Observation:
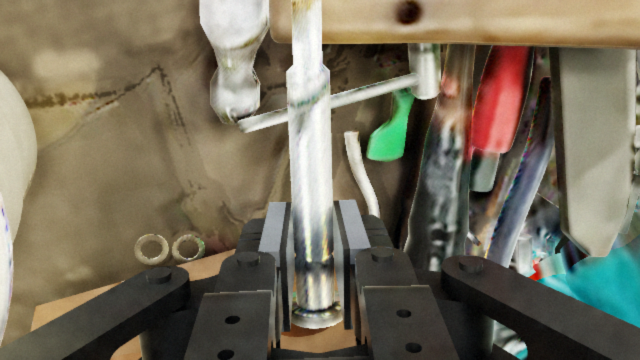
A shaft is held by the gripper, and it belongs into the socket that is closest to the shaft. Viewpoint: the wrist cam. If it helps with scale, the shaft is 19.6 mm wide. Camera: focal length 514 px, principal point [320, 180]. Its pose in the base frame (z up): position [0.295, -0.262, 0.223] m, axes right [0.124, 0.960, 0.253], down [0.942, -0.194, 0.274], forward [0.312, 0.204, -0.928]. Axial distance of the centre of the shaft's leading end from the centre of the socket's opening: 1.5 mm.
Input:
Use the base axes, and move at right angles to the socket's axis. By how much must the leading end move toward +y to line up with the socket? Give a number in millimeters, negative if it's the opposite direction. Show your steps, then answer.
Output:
Move to the right ≈ -3.8 mm, along [0.00, 0.99, 0.16]
Move away from the viewer ≈ 3.2 mm, along [0.00, 0.16, -0.99]
y: -3.8 × 0.99 + 3.2 × 0.16 = -3.2 mm
So: -3.2
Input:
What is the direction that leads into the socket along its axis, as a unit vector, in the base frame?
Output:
[1.00, 0.00, 0.00]
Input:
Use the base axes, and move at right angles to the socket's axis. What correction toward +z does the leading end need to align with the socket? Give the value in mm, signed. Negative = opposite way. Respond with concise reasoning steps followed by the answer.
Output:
Move to the right ≈ -3.8 mm, along [0.00, 0.99, 0.16]
Move away from the viewer ≈ 3.2 mm, along [0.00, 0.16, -0.99]
z: -3.8 × 0.16 + 3.2 × -0.99 = -3.8 mm
So: -3.8
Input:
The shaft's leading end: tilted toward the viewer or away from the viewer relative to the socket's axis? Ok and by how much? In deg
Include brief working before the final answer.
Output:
If it were straight, the shaft would be seen about 57° from end-on
It's seen about 59° from end-on
Its rear end leans 59 - 57 = 2° away from the viewer, so its leading end points toward the viewer
So: 2° toward
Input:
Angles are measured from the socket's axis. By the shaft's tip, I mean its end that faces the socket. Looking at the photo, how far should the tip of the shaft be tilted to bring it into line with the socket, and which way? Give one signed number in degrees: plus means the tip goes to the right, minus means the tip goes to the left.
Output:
6°
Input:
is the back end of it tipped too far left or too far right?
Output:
right
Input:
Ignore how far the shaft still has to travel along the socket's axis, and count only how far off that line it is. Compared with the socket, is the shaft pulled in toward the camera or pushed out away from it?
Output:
Pulled in
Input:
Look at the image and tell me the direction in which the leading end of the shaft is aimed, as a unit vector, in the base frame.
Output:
[0.99, -0.10, 0.01]
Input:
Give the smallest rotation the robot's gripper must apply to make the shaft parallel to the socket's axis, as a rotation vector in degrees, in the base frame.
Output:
[0, 1, 6]
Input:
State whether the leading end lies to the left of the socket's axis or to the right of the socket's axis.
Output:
right
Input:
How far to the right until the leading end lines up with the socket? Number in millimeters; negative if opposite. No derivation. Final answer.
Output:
-3.8
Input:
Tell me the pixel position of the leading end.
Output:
[316, 313]
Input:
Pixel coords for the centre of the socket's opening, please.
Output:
[304, 314]
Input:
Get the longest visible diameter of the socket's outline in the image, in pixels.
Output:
73
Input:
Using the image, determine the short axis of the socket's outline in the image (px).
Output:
41
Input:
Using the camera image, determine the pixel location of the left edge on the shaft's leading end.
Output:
[284, 316]
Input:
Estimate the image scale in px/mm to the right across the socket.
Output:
3.1
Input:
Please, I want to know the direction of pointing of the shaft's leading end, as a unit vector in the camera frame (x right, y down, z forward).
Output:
[0.03, 0.96, 0.28]
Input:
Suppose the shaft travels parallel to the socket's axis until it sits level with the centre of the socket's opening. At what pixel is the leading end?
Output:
[316, 317]
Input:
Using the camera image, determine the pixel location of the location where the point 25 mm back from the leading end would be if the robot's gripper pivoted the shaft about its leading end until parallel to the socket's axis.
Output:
[305, 242]
